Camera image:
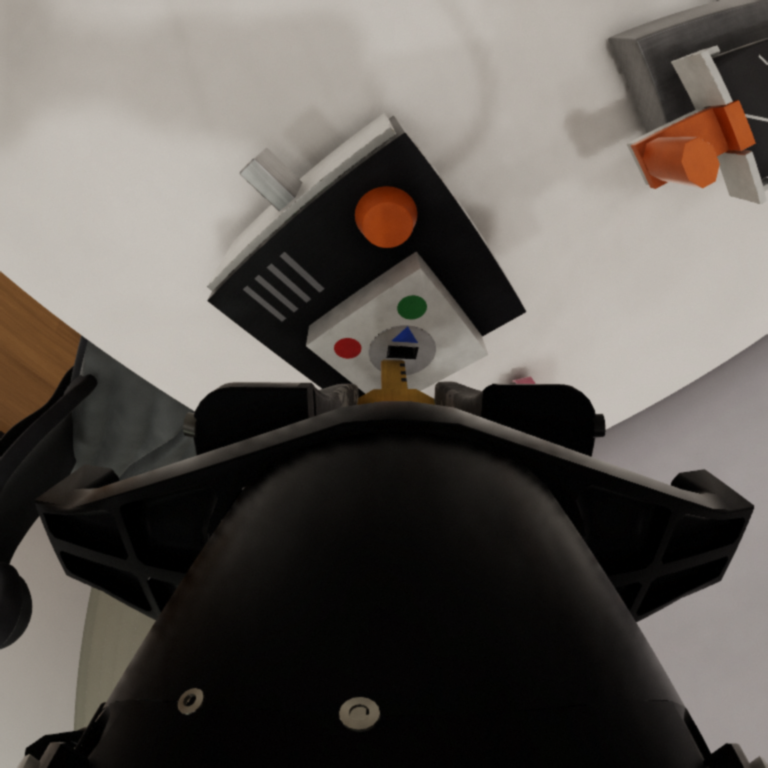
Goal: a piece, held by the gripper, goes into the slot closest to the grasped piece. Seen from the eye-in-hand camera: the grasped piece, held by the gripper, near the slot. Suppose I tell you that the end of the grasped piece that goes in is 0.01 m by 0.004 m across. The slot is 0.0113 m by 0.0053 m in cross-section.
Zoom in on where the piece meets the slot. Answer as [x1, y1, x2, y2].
[340, 320, 470, 450]
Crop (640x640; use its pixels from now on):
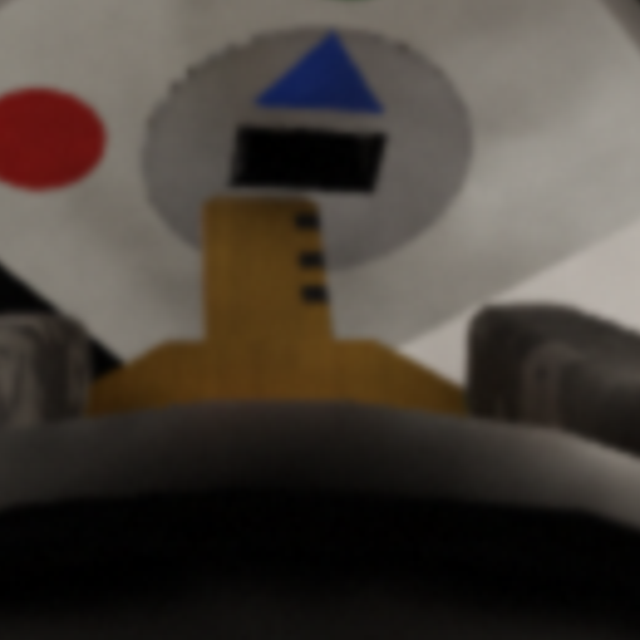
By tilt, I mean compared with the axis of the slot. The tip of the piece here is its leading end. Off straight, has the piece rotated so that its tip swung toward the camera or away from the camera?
Away from the camera
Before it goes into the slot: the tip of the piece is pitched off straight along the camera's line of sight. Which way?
Away from the lens
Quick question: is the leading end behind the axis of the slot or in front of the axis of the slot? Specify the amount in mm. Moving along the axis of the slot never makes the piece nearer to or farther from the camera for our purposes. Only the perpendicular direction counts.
In front, 0.7 mm
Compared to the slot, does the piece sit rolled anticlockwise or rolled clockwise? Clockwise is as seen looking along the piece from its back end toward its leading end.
Anticlockwise
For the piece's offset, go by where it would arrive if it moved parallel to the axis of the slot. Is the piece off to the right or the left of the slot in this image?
The left
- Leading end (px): [258, 204]
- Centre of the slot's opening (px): [307, 160]
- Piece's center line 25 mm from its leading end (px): [269, 372]
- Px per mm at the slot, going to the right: 11.2
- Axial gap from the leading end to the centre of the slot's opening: 5.7 mm
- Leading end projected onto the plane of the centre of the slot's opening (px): [254, 160]
